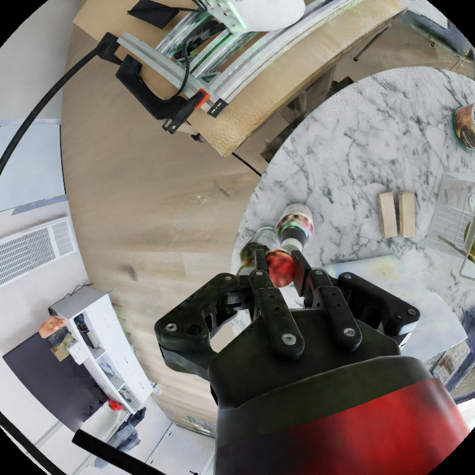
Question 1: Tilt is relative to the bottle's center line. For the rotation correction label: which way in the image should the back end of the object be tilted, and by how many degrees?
Left, 17°
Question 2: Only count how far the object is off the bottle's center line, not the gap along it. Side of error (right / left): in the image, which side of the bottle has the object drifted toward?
Left
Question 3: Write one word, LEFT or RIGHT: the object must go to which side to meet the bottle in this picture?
RIGHT
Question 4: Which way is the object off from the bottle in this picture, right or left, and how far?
Left, 9.2 mm
